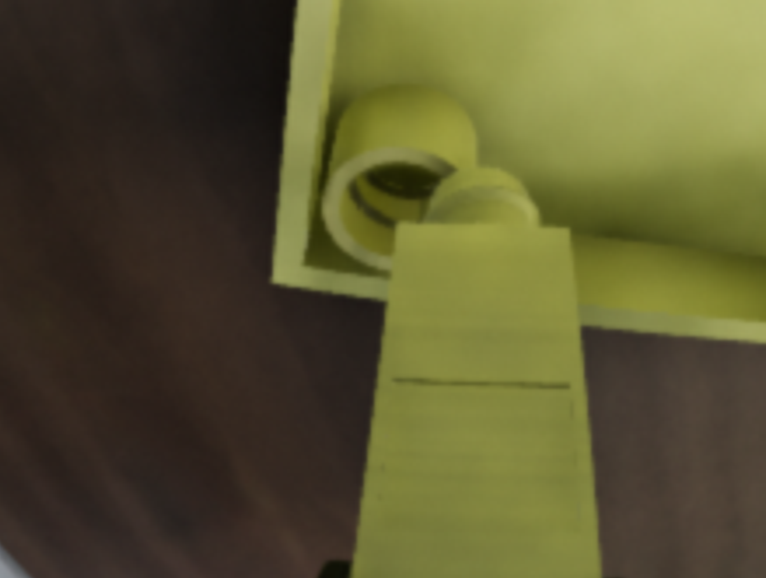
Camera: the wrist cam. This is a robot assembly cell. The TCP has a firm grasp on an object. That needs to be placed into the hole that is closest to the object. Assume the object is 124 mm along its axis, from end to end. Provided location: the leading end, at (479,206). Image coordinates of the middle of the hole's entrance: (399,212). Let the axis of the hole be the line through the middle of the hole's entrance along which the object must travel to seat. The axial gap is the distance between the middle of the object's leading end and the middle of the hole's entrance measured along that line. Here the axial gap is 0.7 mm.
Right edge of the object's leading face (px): (530,208)
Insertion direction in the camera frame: [0.06, -0.47, 0.88]
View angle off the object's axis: 36.8°
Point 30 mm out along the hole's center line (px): (390,311)
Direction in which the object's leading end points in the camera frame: [0.08, -0.47, 0.88]
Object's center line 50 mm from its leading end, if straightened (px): (482,389)
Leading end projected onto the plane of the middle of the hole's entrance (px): (479,204)
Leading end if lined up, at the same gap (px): (399,214)
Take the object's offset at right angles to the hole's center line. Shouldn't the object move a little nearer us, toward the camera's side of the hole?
No
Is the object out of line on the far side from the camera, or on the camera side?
On the camera side, 2.6 mm.
